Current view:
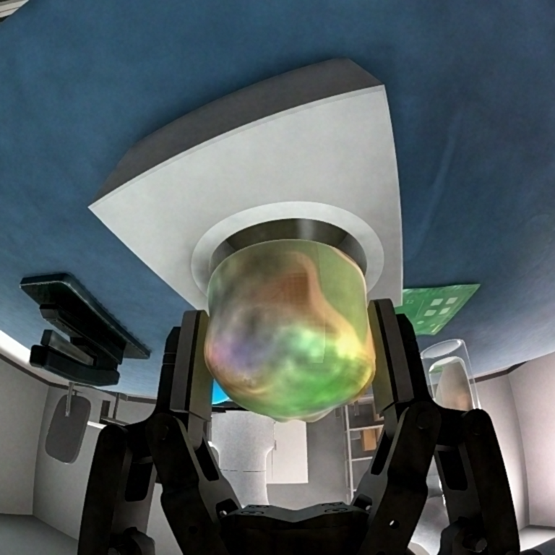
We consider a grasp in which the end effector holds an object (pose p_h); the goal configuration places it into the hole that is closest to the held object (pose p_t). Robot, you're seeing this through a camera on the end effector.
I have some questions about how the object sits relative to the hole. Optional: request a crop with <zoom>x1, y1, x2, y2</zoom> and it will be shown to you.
<zoom>140, 130, 480, 470</zoom>
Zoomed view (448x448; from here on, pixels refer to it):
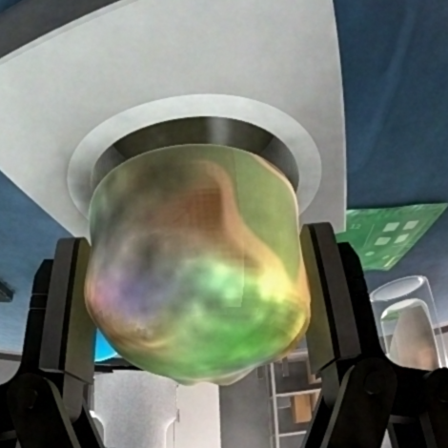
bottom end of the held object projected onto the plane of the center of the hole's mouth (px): (192,202)
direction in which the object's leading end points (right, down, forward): [-0.02, -0.79, 0.61]
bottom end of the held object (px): (192,209)
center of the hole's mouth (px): (195,193)
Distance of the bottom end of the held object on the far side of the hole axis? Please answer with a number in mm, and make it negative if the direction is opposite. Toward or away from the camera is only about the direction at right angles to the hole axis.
4
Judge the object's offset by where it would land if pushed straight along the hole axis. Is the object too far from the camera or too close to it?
Too far from the camera, by 4 mm.
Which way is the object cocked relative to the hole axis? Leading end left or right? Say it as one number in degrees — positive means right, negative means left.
-0.4
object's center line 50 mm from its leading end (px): (199,376)
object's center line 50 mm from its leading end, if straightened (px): (197,377)
